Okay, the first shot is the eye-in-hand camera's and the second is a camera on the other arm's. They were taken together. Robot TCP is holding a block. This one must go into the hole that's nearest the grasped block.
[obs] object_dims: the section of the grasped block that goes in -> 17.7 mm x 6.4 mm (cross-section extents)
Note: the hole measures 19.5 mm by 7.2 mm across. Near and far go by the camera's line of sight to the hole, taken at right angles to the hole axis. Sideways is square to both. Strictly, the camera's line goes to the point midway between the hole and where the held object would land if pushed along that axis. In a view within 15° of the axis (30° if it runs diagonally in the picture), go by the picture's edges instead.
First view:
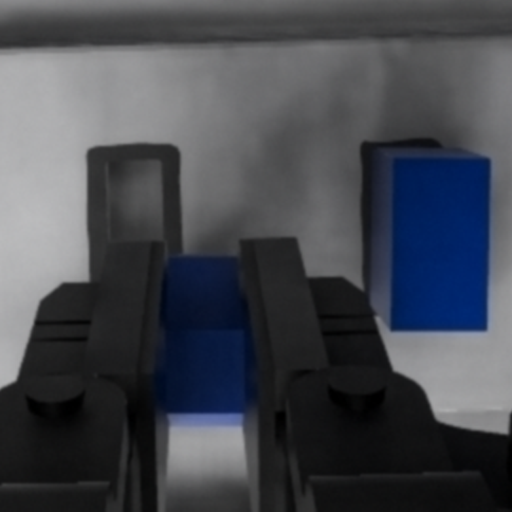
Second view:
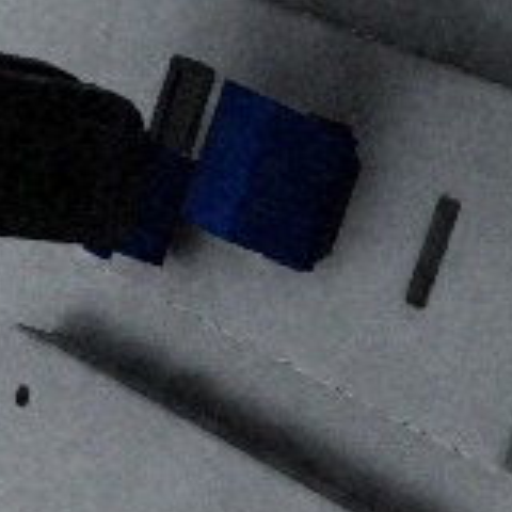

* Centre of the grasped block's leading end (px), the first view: (202, 321)
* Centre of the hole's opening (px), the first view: (135, 234)
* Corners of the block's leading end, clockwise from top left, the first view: (178, 253), (227, 253), (227, 389), (178, 390)
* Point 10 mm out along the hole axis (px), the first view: (134, 246)
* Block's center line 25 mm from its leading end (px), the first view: (205, 369)
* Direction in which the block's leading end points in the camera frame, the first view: [-0.03, -0.05, 1.00]
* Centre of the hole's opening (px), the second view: (172, 132)
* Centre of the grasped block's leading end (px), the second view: (168, 209)
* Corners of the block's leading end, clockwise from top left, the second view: (175, 149), (197, 161), (161, 268), (139, 255)
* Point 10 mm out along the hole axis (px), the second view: (117, 109)
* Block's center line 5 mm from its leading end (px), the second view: (140, 198)
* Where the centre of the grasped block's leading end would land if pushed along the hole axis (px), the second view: (181, 214)
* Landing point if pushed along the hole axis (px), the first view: (202, 318)

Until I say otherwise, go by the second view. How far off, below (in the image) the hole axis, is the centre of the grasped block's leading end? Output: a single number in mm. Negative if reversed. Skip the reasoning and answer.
11.6

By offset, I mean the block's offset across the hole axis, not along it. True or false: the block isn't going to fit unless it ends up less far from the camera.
False

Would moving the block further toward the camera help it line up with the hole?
No
